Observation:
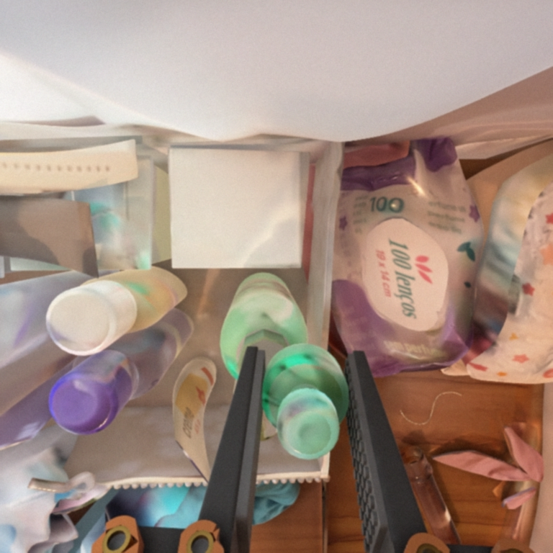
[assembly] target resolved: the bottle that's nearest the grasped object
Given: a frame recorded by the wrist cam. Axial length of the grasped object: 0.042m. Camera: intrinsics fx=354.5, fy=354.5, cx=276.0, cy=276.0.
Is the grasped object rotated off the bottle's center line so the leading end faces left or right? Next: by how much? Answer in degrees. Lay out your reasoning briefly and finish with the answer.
Leading end at (303, 382)
30 mm back along its center line: (306, 414)
If it were straight, that would be at (314, 419)
The difference has a component of 6.6 px left
At about 2.95 px/mm, that's 6.6 / 2.95 = 2.2 mm
Its back end leans asin(2.2 / 30) = 4° that way, so its leading end points right
So: 4° right

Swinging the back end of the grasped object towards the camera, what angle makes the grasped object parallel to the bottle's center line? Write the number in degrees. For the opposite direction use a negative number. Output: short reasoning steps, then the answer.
If it were straight, the grasped object would be seen about 24° from end-on
It's seen about 21° from end-on
Its back end leans 24 - 21 = 3° closer to the camera, so its leading end points farther from the camera
So: -3

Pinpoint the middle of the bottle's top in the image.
(265, 363)

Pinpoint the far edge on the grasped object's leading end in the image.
(309, 420)

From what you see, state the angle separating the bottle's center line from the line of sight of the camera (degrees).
21

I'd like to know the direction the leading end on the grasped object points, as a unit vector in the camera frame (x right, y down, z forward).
[0.04, -0.07, 1.00]

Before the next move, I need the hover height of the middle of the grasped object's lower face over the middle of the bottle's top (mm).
28.8
